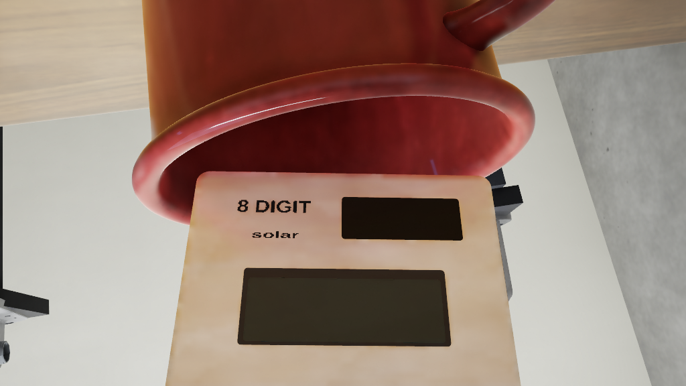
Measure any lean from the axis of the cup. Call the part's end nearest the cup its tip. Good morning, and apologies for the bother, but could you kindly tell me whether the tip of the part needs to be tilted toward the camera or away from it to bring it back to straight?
Toward

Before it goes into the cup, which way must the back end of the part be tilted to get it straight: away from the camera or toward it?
The back end must be tilted 14.4° away from the camera.

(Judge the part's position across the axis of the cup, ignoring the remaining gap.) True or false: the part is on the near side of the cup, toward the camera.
True

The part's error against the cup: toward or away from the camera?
Toward

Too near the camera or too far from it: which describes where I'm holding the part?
Too near the camera.

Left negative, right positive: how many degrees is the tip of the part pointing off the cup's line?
10.1°

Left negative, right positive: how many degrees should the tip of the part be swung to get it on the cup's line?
-10.1°

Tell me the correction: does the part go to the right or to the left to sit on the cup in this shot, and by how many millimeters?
To the left, 2 millimeters

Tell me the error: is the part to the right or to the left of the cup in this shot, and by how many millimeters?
To the right, 2 millimeters

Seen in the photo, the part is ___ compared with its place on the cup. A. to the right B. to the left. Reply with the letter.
A
